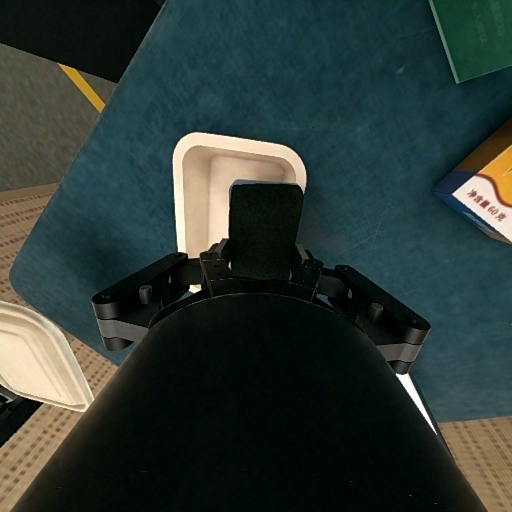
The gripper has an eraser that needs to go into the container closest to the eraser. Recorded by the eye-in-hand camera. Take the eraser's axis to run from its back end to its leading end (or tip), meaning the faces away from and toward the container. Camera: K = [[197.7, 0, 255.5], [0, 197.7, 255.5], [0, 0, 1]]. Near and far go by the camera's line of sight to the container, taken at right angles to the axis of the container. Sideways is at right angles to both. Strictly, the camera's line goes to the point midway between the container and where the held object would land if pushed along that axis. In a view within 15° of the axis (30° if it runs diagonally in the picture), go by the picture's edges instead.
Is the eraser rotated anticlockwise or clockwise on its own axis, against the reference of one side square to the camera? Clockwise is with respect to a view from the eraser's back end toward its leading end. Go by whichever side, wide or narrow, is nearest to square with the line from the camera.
Clockwise

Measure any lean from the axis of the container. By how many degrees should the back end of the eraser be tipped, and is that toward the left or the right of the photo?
8.4°, toward the left.

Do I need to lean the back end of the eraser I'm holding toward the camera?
Yes.

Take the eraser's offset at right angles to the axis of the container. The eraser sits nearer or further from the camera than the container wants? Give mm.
Nearer, 17.6 mm.

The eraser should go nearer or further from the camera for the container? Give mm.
Further, 17.6 mm.

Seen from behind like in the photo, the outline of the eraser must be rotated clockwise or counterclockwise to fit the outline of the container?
clockwise

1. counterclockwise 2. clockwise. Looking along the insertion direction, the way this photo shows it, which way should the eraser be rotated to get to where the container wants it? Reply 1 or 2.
2
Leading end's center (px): (261, 240)
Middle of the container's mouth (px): (231, 236)
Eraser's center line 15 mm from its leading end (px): (261, 249)
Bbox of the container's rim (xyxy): [181, 139, 300, 304]
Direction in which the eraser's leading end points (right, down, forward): [0.05, -0.57, 0.82]
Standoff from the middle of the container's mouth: 11.3 mm
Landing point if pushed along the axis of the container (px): (263, 235)
